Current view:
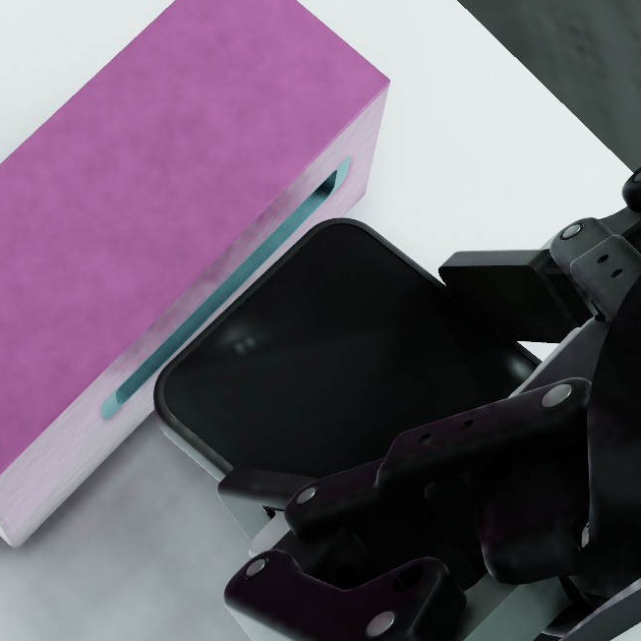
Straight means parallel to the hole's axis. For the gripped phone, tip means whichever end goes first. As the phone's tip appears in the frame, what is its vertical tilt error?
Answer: Tip tilted down
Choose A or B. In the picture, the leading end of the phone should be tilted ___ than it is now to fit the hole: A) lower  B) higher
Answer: B
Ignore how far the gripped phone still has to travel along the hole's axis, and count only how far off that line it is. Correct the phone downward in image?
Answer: No
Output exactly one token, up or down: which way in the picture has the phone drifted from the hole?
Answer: down
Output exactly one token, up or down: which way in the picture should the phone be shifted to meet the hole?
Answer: up
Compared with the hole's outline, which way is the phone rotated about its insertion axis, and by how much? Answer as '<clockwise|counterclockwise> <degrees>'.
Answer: clockwise 7
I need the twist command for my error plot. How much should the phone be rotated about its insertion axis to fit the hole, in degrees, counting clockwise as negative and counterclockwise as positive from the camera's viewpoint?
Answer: 7°
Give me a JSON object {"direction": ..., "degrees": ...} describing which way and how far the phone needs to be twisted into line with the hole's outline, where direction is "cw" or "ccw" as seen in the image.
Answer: {"direction": "ccw", "degrees": 7}
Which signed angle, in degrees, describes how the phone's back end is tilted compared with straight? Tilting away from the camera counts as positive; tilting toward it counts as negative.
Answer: -6°
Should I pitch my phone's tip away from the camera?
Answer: No.
